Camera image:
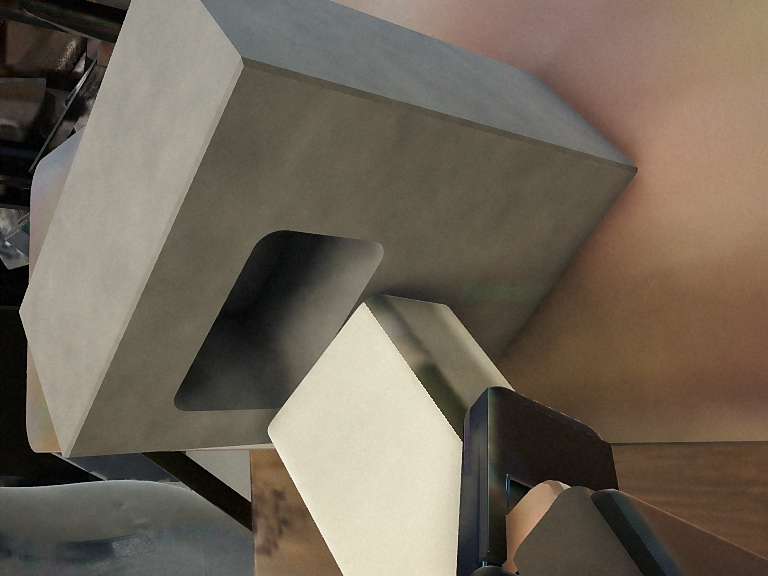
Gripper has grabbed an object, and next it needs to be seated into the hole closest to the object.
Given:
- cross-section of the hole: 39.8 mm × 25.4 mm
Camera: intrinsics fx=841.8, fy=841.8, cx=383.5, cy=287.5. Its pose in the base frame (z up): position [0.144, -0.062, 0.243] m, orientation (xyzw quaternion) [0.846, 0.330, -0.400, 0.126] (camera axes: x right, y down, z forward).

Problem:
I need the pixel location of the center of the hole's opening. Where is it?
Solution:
(278, 328)
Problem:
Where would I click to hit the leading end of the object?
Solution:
(356, 369)
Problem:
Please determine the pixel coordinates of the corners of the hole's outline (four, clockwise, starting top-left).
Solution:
(261, 226), (392, 243), (291, 408), (166, 412)
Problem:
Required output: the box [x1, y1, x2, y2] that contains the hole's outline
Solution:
[166, 226, 392, 412]
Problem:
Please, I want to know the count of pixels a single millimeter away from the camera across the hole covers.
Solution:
3.7
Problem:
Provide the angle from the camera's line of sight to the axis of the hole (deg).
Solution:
52°
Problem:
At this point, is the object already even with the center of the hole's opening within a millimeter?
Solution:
Yes
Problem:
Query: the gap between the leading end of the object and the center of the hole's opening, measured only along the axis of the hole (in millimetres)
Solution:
0 mm
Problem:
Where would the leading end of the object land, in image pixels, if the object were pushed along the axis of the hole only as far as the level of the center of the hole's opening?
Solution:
(355, 367)
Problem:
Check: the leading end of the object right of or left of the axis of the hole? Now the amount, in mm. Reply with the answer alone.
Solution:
Right, 8 mm
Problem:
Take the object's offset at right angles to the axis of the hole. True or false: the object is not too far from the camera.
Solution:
False
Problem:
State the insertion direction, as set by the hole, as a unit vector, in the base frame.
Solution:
[-1.00, 0.00, 0.00]
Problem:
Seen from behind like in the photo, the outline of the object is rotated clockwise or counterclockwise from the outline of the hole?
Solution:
clockwise
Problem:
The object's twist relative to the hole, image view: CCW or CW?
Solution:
CW
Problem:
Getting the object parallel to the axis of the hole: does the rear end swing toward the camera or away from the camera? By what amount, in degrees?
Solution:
Toward, 1°
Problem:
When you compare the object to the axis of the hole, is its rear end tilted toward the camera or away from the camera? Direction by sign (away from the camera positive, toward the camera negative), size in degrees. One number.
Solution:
+1
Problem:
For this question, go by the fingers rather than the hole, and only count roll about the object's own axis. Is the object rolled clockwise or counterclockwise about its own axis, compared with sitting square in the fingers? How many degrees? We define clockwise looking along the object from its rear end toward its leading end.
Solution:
Clockwise, 9°
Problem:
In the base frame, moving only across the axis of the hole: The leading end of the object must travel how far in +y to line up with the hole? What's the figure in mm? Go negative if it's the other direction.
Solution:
+10
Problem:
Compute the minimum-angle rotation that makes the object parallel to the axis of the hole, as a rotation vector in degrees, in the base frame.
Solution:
[0, -1, 0]
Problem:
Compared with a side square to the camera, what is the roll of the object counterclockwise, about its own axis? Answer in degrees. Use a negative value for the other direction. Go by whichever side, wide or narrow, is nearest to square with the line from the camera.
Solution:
+35
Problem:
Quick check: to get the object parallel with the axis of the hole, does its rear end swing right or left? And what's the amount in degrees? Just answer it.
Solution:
Left, 1°
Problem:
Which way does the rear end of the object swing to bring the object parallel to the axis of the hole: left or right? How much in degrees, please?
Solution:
Left, 1°
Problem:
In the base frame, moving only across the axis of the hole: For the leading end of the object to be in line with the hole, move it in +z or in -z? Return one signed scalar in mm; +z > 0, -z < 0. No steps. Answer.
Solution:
+22
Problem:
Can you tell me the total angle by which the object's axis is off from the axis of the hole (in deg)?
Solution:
2°
